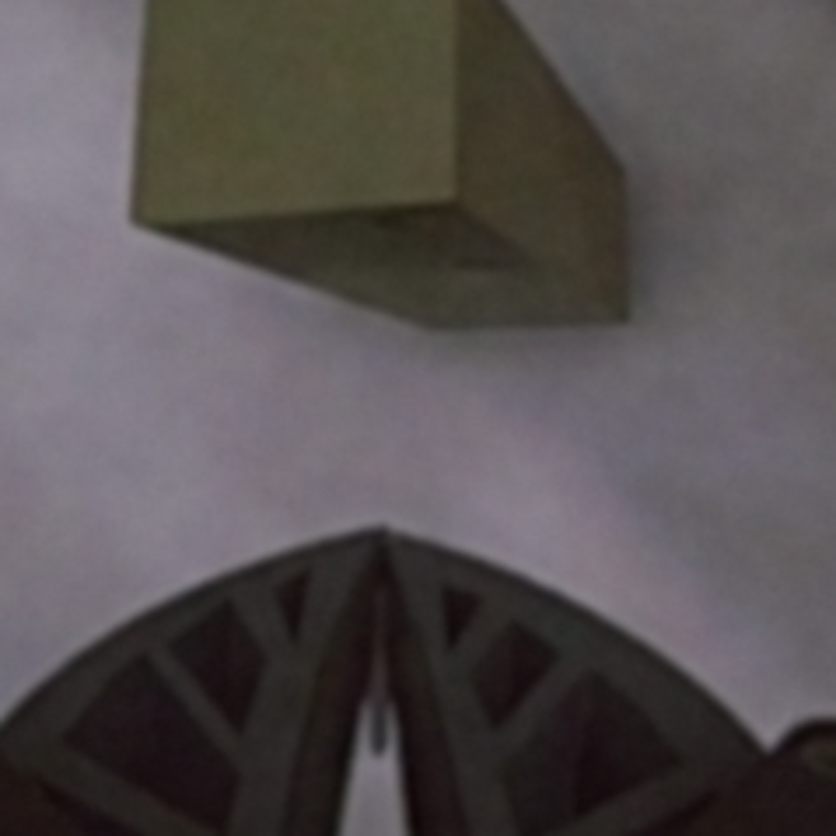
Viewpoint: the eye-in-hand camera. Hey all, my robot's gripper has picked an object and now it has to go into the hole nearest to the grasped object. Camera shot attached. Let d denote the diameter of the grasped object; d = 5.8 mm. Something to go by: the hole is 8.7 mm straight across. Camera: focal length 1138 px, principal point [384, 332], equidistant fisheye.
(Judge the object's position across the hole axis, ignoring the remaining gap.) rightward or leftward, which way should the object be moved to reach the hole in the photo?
rightward
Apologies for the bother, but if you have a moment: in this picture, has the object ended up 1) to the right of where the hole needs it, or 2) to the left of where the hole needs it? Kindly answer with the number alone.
2
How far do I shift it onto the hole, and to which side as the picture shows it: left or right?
2.6 mm to the right
